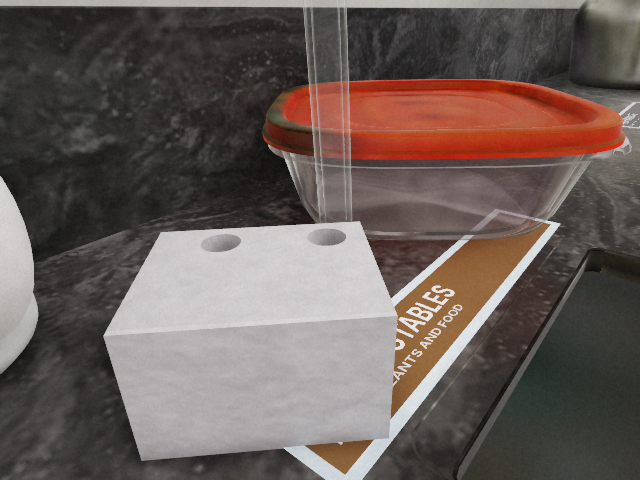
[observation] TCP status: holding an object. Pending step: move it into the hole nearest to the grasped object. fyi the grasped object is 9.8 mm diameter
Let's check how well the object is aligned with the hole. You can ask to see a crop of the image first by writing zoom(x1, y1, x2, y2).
zoom(220, 80, 410, 270)
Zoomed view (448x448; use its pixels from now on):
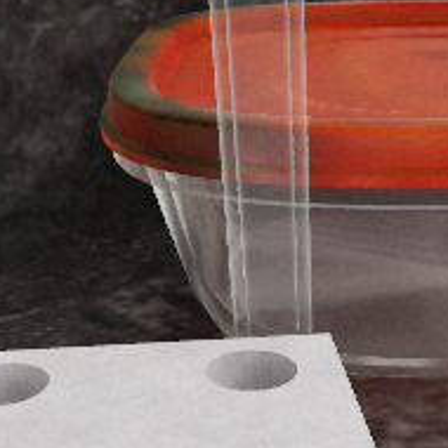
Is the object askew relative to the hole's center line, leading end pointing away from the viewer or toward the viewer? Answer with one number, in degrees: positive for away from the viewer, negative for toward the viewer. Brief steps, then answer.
Leading end at (273, 327)
30 mm back along its center line: (261, 89)
If it were straight, that would be at (271, 82)
The difference has a component of 4.9 px toward the viewer
At about 1.78 px/mm, that's 4.9 / 1.78 = 2.8 mm
Its tail end leans asin(2.8 / 30) = 5° that way, so its leading end points away from the viewer
=> 5
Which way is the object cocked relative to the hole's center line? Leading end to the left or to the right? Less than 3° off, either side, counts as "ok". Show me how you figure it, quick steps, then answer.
Leading end at (273, 327)
30 mm back along its center line: (261, 89)
If it were straight, that would be at (271, 82)
The difference has a component of 11.0 px to the left
At about 9.0 px/mm, that's 11.0 / 9.0 = 1.2 mm
Its tail end leans asin(1.2 / 30) = 2° that way, so its leading end points to the right
=> ok
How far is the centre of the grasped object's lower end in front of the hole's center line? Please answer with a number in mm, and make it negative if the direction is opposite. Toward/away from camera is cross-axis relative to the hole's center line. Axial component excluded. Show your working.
Leading end at (273, 327), hole at (251, 369)
Gap along the axis ≈ 2.9 mm
Pushed straight in, it lands at (273, 347)
Its miss has a component of 21.4 px away from the viewer
Scale that way ≈ 3.5 px/mm
Offset = 21.4 / 3.5 = 6.1 mm
=> -6.1
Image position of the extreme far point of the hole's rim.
(251, 349)
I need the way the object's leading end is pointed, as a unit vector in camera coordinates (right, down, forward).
[0.06, 0.85, 0.53]
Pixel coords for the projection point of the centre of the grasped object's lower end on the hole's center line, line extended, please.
(251, 348)
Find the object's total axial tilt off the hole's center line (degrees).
6
